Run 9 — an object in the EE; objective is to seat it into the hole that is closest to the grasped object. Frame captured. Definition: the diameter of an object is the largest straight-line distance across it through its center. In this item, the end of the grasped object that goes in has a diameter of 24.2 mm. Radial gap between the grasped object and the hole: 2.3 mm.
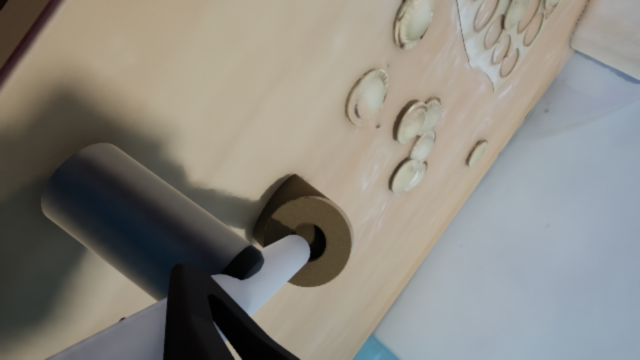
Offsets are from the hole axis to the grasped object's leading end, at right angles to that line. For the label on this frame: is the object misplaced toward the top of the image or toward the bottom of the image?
Bottom

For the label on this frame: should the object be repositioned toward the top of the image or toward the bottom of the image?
Top

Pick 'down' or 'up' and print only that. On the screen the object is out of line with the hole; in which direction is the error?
down

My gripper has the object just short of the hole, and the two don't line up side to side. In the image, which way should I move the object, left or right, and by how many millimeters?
Right, 8.9 mm

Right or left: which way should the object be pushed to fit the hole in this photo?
It should be pushed to the right.

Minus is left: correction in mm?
8.9 mm
